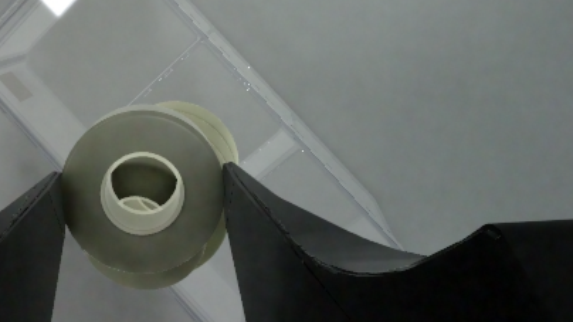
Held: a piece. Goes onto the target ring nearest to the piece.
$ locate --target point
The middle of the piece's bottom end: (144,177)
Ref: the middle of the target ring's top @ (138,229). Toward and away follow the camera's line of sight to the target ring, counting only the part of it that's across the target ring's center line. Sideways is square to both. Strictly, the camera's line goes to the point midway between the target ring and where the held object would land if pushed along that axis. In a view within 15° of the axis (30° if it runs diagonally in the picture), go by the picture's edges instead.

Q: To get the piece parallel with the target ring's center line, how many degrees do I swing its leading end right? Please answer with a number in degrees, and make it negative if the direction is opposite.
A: 7
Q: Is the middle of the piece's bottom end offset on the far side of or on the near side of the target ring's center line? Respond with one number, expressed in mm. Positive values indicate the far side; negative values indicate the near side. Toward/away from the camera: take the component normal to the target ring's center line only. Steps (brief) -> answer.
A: Leading end at (144,177), target ring at (138,229)
Gap along the axis ≈ 7.6 mm
Pushed straight on, it lands at (149,169)
Its miss has a component of 57.6 px to the near side
Scale that way ≈ 2.68 px/mm
Offset = 57.6 / 2.68 = 21.5 mm
=> -21.5
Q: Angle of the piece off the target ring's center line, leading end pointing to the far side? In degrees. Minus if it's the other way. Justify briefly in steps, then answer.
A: Leading end at (144,177)
10 mm back along its center line: (143,186)
If it were straight, that would be at (136,190)
The difference has a component of 6.6 px to the near side
At about 3.04 px/mm, that's 6.6 / 3.04 = 2.2 mm
Its rear end leans asin(2.2 / 10) = 13° that way, so its leading end points to the far side
=> 13
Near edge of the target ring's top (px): (170,173)
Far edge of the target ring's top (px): (108,281)
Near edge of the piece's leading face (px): (179,112)
